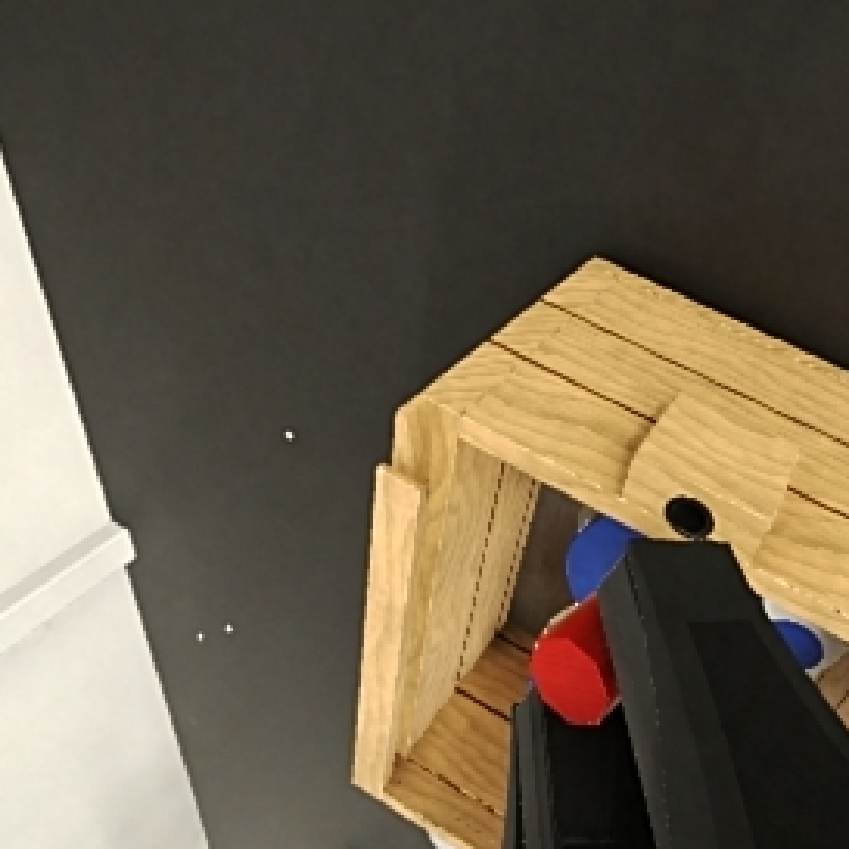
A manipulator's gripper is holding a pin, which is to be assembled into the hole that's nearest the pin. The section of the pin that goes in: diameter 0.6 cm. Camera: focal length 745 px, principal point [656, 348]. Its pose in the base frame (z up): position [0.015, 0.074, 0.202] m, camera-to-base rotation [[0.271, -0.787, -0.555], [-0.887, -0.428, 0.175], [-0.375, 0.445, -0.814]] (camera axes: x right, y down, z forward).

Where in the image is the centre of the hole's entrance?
[688, 517]
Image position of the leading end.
[711, 544]
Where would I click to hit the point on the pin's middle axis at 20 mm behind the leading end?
[659, 594]
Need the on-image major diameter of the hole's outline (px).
36
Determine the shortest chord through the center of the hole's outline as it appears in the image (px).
25
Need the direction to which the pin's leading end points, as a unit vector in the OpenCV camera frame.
[0.53, -0.23, 0.82]
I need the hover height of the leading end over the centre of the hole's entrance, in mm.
2
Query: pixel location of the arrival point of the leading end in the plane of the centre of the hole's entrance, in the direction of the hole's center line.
[714, 538]
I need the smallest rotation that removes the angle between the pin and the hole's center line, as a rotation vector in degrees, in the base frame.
[13, -8, 0]
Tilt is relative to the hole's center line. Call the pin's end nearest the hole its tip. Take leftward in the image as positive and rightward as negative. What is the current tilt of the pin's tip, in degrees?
-13°
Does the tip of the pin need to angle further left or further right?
Further left
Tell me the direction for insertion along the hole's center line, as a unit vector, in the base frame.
[0.00, 0.00, -1.00]
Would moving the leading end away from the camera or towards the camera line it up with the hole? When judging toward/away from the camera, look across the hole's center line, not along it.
towards
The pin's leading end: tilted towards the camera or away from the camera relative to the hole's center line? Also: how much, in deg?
7° away
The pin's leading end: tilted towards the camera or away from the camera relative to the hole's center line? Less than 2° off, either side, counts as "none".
away
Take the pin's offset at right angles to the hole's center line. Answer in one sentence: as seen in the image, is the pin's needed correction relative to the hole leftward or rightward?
Its needed correction is leftward.
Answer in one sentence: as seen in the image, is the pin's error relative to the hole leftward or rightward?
Its error is rightward.
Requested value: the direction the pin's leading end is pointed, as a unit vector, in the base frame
[-0.13, -0.23, -0.96]
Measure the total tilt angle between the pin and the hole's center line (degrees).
15
